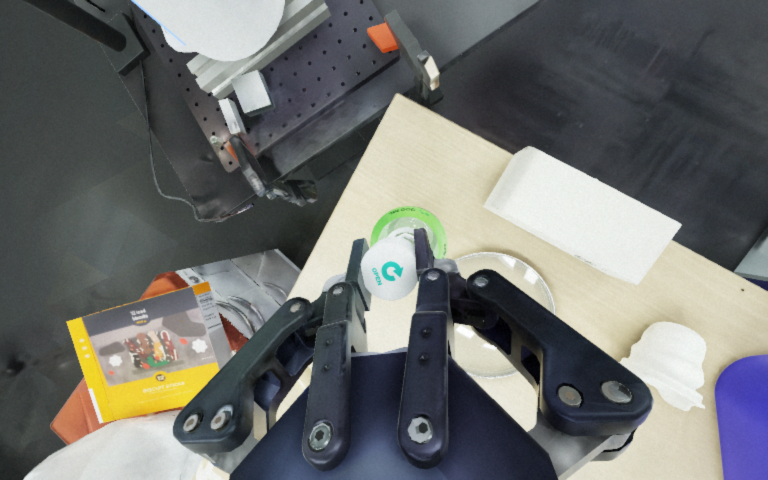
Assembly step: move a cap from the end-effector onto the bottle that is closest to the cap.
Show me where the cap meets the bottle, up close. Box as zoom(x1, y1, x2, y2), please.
zoom(350, 200, 450, 300)
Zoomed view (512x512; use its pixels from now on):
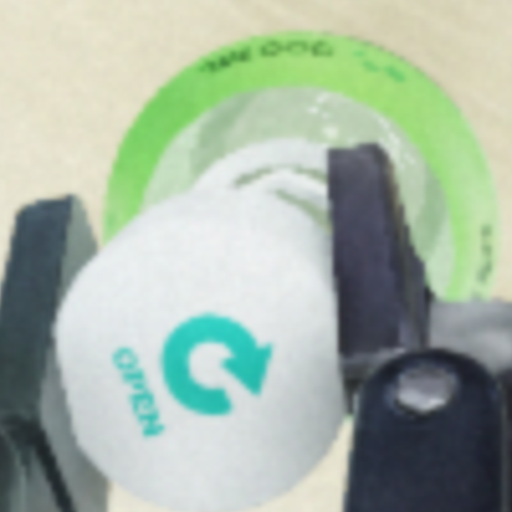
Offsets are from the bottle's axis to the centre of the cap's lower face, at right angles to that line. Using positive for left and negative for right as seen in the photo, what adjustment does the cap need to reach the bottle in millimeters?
-4.7 mm
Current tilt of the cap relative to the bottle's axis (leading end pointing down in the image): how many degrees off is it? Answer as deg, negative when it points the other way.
-3
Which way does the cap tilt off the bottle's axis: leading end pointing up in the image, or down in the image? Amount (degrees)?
3° up
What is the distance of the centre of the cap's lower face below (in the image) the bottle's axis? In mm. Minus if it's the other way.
1.9
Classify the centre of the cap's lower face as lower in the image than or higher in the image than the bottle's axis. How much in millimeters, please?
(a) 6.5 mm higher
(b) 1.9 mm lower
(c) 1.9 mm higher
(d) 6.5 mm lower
b
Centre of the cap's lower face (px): (225, 320)
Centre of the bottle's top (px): (280, 276)
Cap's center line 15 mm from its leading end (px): (207, 353)
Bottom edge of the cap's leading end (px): (225, 452)
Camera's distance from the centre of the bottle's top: 17.7 cm
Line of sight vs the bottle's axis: 8°
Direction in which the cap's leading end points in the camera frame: [0.15, -0.14, 0.98]
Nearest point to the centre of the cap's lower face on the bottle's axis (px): (268, 304)
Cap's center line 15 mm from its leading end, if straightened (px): (210, 345)
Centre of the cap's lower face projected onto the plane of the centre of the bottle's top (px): (242, 291)
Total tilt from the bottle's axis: 3°
